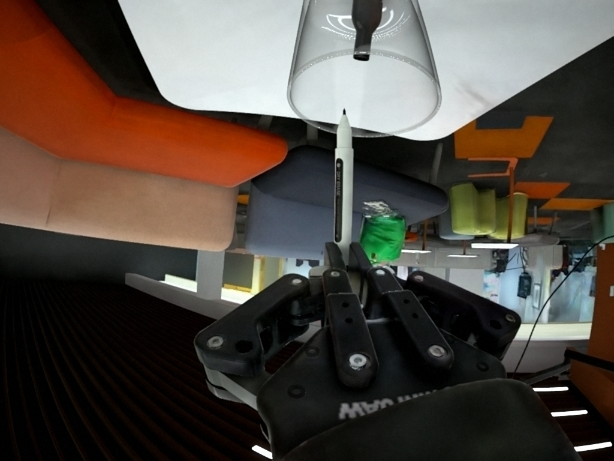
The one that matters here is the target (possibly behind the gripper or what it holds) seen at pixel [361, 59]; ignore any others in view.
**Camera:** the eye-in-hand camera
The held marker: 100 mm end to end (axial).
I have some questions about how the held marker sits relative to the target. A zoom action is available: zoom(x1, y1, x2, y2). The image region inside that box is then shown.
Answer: zoom(240, 0, 410, 170)
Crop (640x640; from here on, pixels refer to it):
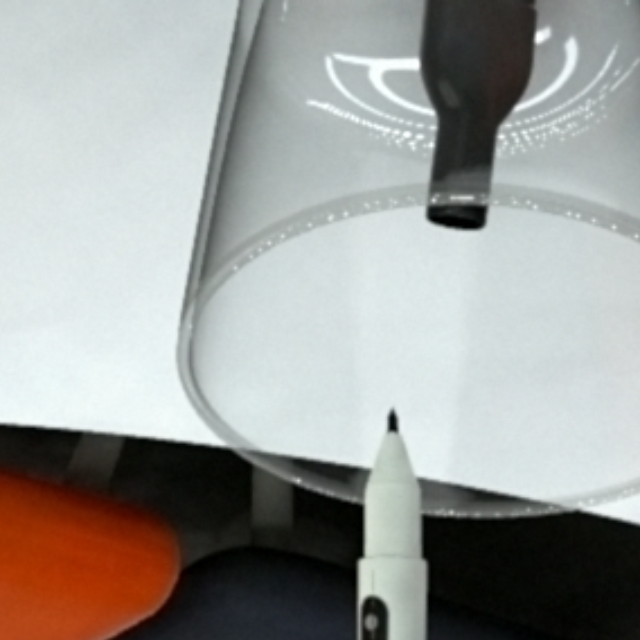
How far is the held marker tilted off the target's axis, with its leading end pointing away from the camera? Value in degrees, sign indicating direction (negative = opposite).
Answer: 13
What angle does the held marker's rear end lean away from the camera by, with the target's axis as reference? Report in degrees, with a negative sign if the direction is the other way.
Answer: -13
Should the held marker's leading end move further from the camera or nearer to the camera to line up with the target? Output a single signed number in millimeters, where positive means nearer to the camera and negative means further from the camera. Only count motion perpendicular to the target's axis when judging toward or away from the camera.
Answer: -6.1
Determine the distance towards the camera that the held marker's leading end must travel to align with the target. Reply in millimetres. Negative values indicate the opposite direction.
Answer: -6.1
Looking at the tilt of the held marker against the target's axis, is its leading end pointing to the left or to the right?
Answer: Left
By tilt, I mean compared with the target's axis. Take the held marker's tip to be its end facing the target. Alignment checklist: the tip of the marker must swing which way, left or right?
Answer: right
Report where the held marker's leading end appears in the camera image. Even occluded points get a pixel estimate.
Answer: (392, 405)
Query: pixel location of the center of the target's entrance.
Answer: (455, 222)
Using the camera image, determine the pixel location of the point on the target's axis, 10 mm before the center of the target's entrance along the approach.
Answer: (448, 277)
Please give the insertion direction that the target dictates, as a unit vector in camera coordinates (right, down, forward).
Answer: [0.11, -0.92, -0.38]
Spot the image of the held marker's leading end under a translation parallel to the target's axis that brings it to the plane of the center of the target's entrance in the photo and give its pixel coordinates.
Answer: (417, 208)
